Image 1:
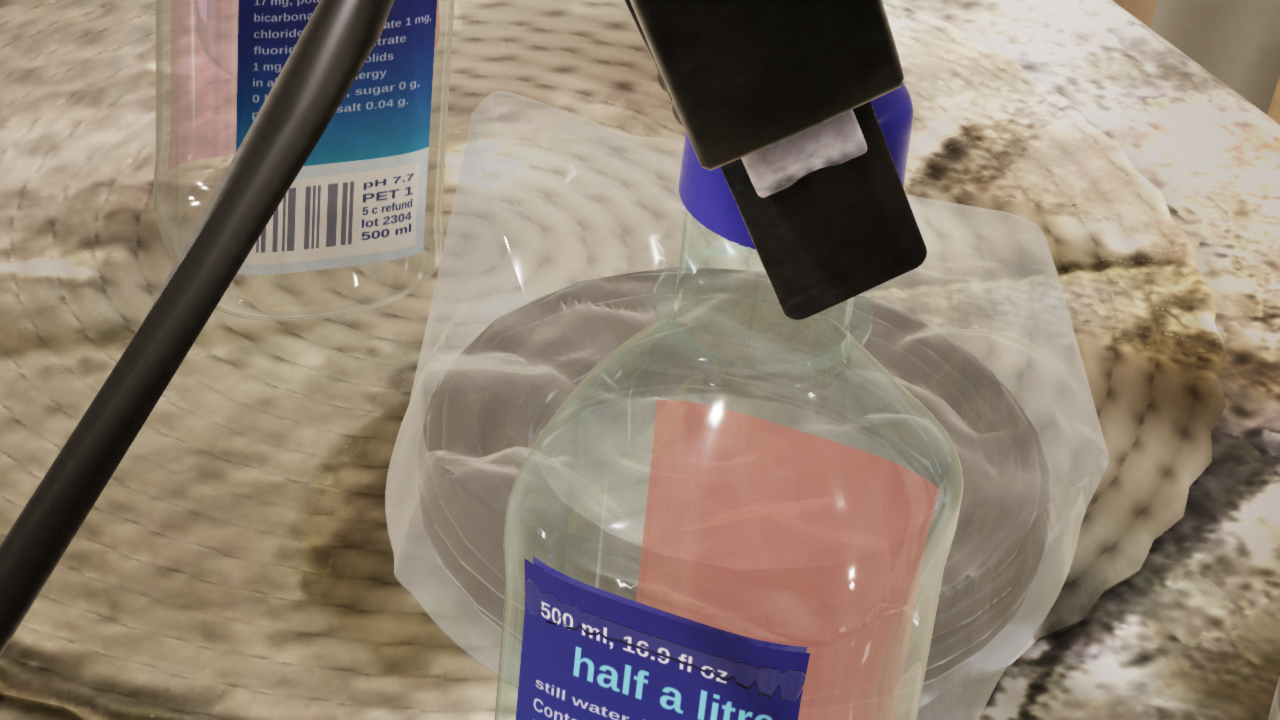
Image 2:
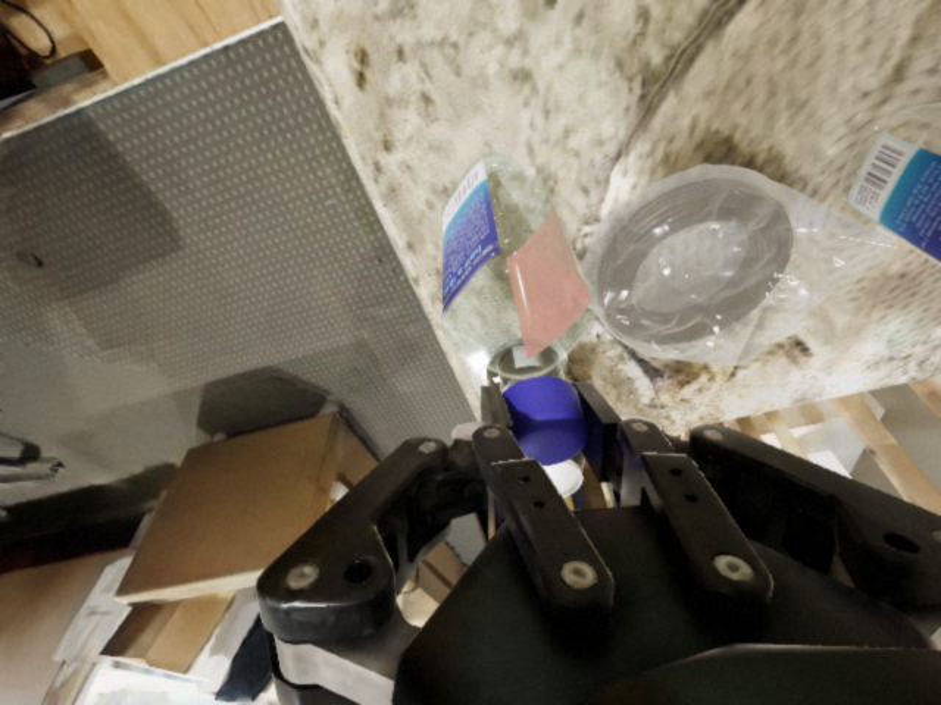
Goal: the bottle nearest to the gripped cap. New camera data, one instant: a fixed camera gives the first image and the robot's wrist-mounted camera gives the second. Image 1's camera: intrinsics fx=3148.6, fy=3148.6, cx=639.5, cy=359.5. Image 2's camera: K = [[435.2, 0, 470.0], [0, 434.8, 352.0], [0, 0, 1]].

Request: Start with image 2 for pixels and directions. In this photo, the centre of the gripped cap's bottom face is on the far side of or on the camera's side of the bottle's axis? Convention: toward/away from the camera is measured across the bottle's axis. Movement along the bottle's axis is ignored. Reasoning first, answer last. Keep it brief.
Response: Image 2: leading end at (537, 403), bottle at (534, 393)
Image 1: leading end at (788, 199), bottle at (774, 222)
Let g be the gap along the axis, d the offset away from image 2's camera, and s the offset to the right in image 2
s ≈ 0.2 mm
In image 2 it looks 3.8 mm out along the axis: 0.76 g + 0.65 d = 3.8
In image 1 it looks 1.6 mm across the axis (right is positive): 0.85 d - 0.53 s = 1.6
Solving: g = 3.3 mm, d = 2.0 mm
So: Far side
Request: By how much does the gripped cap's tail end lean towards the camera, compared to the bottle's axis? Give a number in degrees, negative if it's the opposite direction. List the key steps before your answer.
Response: If it were straight, the gripped cap would be seen about 51° from end-on
It's seen about 52° from end-on
Its tail end leans 52 - 51 = 1° away from the camera, so its leading end points towards the camera
So: -1
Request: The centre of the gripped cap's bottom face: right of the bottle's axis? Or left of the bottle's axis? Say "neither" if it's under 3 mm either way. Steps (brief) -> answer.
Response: Leading end at (537, 403), bottle at (534, 393)
Gap along the axis ≈ 3.3 mm
Pushed straight on, it lands at (536, 396)
Its miss has a component of 0.6 px right
Scale that way ≈ 2.61 px/mm
Offset = 0.6 / 2.61 = 0.2 mm
So: neither
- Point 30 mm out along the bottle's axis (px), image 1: (798, 35)
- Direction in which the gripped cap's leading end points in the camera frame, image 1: [-0.10, 0.83, 0.55]
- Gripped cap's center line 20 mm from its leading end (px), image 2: (546, 447)
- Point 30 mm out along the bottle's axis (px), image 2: (548, 460)
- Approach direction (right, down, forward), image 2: [-0.05, -0.68, 0.73]
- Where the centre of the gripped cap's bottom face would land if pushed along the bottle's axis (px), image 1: (785, 219)
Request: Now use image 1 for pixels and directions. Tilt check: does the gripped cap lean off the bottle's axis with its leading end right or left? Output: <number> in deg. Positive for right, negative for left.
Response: -1
